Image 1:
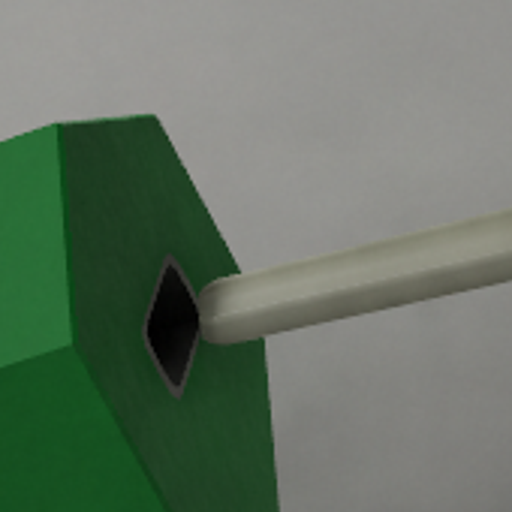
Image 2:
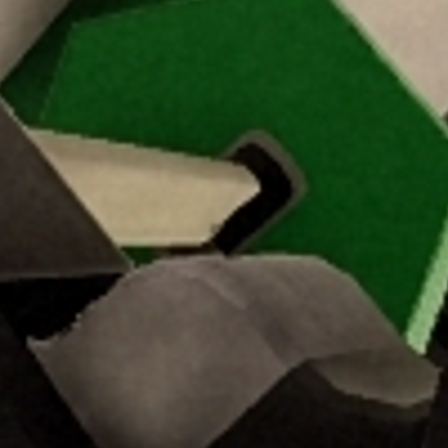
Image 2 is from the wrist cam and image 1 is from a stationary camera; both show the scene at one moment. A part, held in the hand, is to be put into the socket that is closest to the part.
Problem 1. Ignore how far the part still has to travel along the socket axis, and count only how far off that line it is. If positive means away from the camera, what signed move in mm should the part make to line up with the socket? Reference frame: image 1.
+2 mm

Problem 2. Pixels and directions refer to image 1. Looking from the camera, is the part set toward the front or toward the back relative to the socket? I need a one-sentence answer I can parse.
It is set toward the front.

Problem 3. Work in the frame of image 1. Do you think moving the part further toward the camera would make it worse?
Yes

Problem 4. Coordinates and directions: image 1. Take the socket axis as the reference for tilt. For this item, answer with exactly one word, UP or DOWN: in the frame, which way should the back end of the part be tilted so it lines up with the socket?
UP

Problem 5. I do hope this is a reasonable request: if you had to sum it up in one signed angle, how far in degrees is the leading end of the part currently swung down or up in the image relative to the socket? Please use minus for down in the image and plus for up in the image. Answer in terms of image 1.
+4.8°

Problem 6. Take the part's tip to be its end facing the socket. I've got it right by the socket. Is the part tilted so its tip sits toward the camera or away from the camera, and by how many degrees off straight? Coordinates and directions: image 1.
Tip toward the camera, 14.0°
